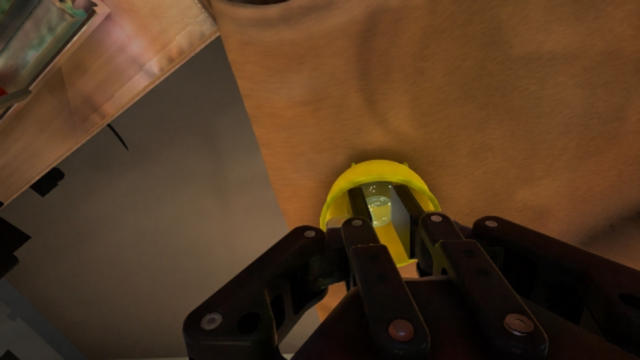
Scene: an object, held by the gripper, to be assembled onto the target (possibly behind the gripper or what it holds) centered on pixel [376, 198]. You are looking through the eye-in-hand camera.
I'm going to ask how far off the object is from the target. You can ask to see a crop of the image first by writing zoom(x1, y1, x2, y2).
zoom(330, 150, 430, 250)
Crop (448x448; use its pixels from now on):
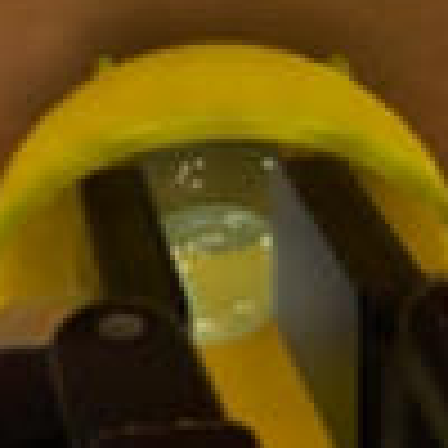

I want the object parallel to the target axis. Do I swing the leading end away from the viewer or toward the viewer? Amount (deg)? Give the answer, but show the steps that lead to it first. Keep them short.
If it were straight, the object would be seen about 37° from end-on
It's seen about 43° from end-on
Its rear end leans 43 - 37 = 6° away from the viewer, so its leading end points toward the viewer
=> Away, 6°

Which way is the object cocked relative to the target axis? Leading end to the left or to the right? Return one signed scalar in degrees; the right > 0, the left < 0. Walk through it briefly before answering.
Leading end at (201, 261)
10 mm back along its center line: (217, 319)
If it were straight, that would be at (206, 314)
The difference has a component of 10.2 px to the right
At about 8.86 px/mm, that's 10.2 / 8.86 = 1.2 mm
Its rear end leans asin(1.2 / 10) = 7° that way, so its leading end points to the left
=> -7

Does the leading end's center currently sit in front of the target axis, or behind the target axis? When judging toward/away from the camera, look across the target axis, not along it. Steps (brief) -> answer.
Leading end at (201, 261), target at (209, 215)
Gap along the axis ≈ 5.6 mm
Pushed straight on, it lands at (198, 234)
Its miss has a component of 17.9 px away from the viewer
Scale that way ≈ 6.62 px/mm
Offset = 17.9 / 6.62 = 2.7 mm
=> Behind

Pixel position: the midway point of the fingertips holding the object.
(206, 238)

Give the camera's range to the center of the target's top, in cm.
18.3 cm

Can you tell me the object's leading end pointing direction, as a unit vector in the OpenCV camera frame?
[-0.05, -0.59, 0.80]

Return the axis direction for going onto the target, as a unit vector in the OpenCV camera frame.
[0.08, -0.53, 0.84]

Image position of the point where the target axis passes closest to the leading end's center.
(212, 242)

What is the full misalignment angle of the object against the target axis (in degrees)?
8°
